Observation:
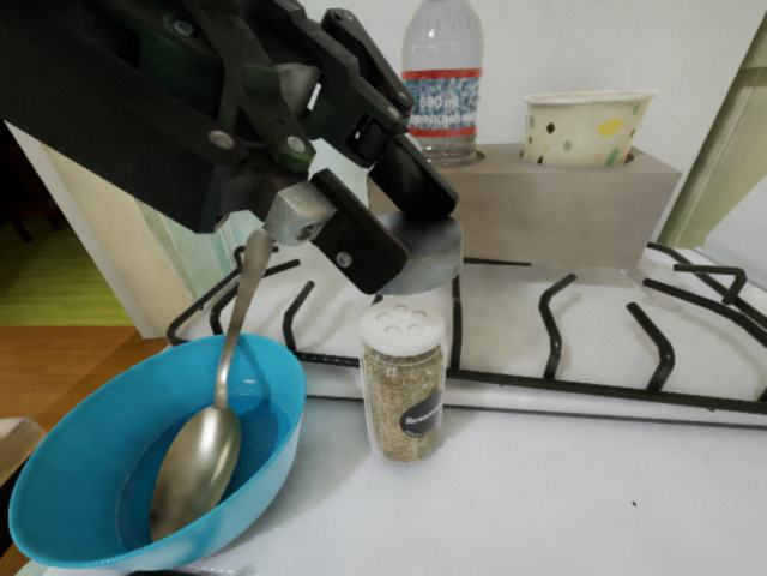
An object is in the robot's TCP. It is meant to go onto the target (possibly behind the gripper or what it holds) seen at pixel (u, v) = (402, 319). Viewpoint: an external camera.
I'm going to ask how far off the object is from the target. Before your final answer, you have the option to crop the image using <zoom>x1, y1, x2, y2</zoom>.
<zoom>300, 160, 530, 390</zoom>
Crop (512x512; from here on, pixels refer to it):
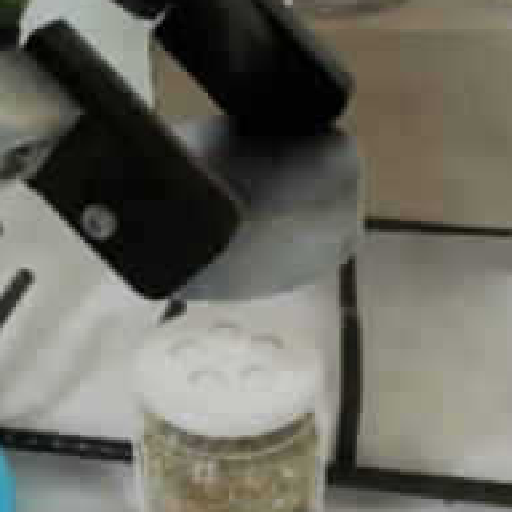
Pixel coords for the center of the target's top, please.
x=228, y=355
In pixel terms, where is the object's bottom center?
x=235, y=230
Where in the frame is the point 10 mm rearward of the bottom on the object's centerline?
x=230, y=181
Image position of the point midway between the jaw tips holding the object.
x=276, y=196
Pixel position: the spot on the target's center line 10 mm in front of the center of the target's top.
x=228, y=316
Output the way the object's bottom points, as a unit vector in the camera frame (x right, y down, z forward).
[0.13, 0.81, 0.57]
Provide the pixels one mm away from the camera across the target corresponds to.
3.1
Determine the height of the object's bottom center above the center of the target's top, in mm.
29.3 mm
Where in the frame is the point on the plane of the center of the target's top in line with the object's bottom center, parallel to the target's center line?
x=236, y=357
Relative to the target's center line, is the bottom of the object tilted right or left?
Right
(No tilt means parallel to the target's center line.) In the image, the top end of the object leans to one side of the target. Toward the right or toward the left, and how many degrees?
Toward the left, 5°
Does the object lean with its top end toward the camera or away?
toward
